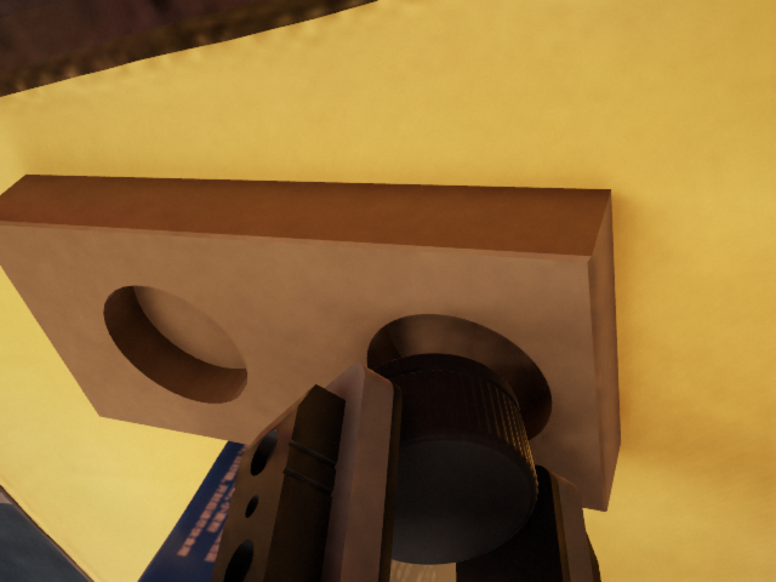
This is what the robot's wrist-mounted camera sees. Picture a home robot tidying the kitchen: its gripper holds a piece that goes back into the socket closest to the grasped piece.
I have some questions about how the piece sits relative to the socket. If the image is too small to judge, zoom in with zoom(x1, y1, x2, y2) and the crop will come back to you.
zoom(270, 242, 610, 582)
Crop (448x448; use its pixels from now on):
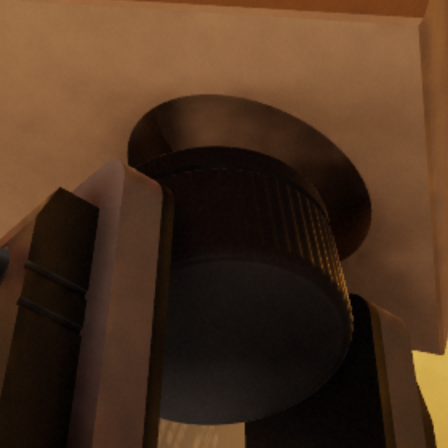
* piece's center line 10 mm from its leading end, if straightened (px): (179, 302)
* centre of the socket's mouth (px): (244, 189)
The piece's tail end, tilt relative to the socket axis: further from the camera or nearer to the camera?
nearer
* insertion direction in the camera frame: [0.36, -0.64, 0.68]
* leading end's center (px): (207, 237)
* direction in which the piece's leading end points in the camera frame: [-0.05, -0.57, 0.82]
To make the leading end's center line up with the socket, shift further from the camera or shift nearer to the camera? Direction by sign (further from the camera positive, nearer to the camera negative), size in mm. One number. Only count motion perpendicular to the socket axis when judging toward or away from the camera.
-2.4
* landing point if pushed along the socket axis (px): (226, 193)
